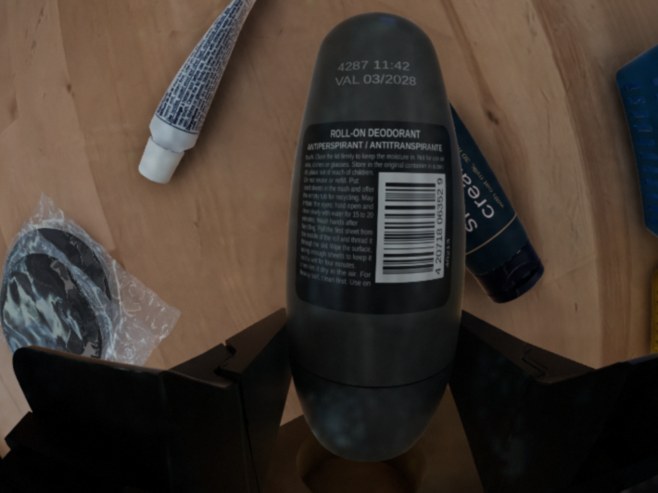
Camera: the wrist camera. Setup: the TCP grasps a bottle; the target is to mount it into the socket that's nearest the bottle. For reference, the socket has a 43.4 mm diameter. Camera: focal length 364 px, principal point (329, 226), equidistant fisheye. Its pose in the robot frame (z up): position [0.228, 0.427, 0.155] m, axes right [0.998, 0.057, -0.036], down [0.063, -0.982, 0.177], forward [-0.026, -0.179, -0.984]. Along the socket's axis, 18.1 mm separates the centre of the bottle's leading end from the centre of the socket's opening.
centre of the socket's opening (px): (362, 460)
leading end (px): (366, 428)
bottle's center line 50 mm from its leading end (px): (375, 270)
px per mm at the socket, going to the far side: 2.1
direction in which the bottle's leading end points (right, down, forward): [0.00, 0.99, 0.15]
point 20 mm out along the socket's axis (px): (368, 417)
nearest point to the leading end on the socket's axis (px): (368, 422)
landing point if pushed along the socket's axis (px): (360, 467)

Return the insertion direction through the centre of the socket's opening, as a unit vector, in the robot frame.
[0.00, -1.00, 0.00]

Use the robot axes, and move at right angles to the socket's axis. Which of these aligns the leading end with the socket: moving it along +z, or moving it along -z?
-z

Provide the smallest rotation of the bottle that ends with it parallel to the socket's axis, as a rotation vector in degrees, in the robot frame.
[2, 0, -3]

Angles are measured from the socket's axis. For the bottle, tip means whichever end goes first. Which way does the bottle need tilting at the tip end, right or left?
Left

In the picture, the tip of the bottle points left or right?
right

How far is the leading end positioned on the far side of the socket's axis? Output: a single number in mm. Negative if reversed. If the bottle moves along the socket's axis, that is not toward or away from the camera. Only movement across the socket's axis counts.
-3.3

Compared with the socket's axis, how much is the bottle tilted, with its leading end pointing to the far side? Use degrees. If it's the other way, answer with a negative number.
-1.1

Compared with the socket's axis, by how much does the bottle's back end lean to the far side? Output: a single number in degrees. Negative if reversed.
1.1
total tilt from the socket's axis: 3.6°
